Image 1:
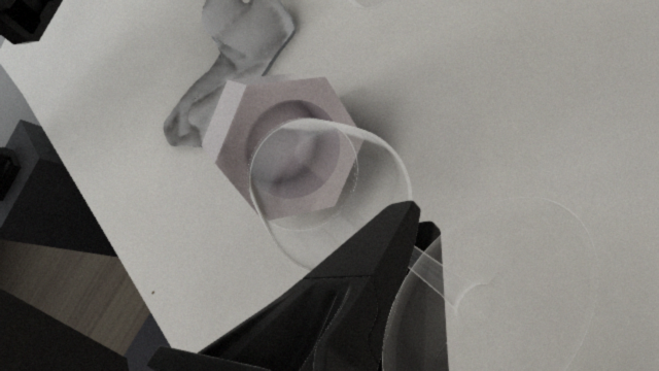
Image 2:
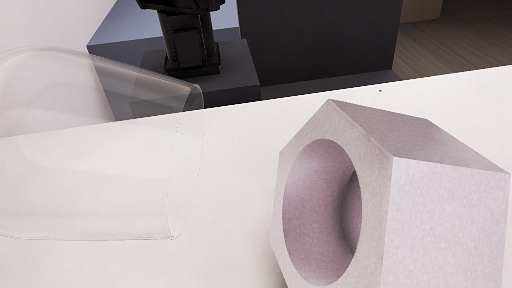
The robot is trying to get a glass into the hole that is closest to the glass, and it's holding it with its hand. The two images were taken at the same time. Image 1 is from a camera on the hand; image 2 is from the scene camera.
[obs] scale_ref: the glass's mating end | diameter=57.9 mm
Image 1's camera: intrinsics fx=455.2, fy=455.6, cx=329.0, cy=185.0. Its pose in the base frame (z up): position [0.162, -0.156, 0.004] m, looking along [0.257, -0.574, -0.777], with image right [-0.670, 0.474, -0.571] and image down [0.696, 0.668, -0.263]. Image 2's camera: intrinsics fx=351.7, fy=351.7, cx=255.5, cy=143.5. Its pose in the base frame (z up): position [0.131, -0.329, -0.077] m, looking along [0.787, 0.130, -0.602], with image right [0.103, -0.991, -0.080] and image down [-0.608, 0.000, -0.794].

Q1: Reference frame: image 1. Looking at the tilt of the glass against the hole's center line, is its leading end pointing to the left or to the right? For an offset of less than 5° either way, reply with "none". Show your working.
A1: Leading end at [304, 175]
50 mm back along its center line: [346, 208]
If it were straight, that would be at [349, 206]
The difference has a component of 2.5 px to the left
At about 2.45 px/mm, that's 2.5 / 2.45 = 1.0 mm
Its tail end leans asin(1.0 / 50) = 1° that way, so its leading end points to the right
Answer: none
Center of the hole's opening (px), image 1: [294, 150]
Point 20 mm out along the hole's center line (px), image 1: [305, 157]
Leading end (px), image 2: [183, 160]
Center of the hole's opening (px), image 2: [314, 209]
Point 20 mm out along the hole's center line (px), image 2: [271, 206]
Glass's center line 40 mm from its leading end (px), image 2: [55, 143]
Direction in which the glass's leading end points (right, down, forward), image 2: [0.92, 0.15, 0.36]
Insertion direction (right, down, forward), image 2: [0.92, 0.13, 0.37]
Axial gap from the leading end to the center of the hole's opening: 56.6 mm
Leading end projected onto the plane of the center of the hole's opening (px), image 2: [320, 175]
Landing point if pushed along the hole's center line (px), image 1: [271, 152]
